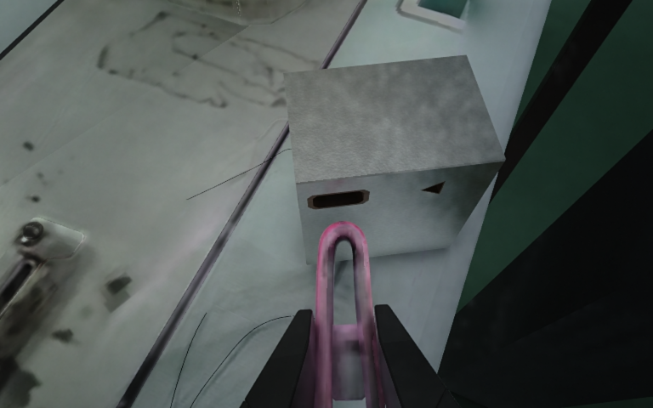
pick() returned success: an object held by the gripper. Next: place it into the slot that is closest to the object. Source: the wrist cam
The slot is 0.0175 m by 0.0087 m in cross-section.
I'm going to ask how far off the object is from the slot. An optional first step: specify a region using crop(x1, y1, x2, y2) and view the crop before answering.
crop(210, 150, 460, 400)
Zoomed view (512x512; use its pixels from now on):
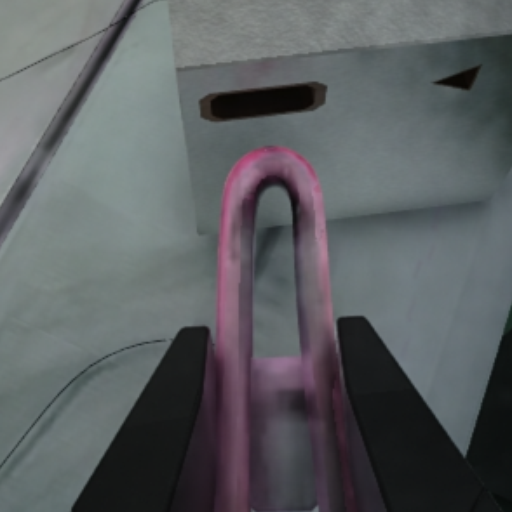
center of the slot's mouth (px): [263, 102]
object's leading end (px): [271, 153]
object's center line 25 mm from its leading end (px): [276, 300]
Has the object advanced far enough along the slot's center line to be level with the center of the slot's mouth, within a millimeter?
no
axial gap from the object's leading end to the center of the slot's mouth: 8.6 mm
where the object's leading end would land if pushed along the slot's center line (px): [263, 106]
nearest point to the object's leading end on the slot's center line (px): [270, 149]
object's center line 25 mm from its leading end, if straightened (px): [295, 301]
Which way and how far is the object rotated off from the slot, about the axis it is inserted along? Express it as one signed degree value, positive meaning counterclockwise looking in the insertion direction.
+5°
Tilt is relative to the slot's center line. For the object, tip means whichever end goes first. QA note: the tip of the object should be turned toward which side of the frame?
Left
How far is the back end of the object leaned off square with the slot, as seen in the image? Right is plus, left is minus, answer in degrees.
-6°
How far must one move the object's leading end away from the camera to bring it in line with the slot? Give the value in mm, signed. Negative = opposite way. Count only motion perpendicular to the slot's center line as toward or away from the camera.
-1.6
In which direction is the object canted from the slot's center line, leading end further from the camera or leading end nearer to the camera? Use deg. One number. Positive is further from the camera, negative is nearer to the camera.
4
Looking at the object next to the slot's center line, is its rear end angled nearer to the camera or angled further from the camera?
nearer
